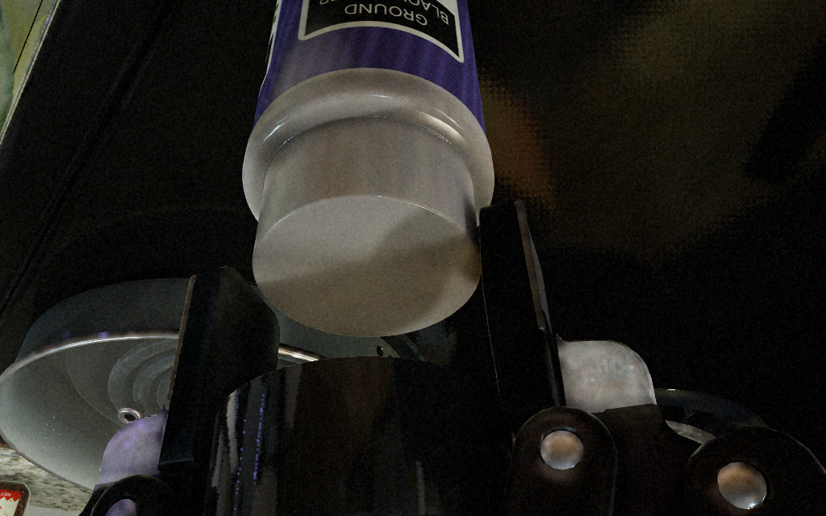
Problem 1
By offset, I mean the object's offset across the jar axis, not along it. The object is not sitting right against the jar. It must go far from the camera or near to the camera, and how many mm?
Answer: Near to the camera, by 6.7 mm.
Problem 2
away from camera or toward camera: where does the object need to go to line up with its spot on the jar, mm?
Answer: toward camera, 6.7 mm
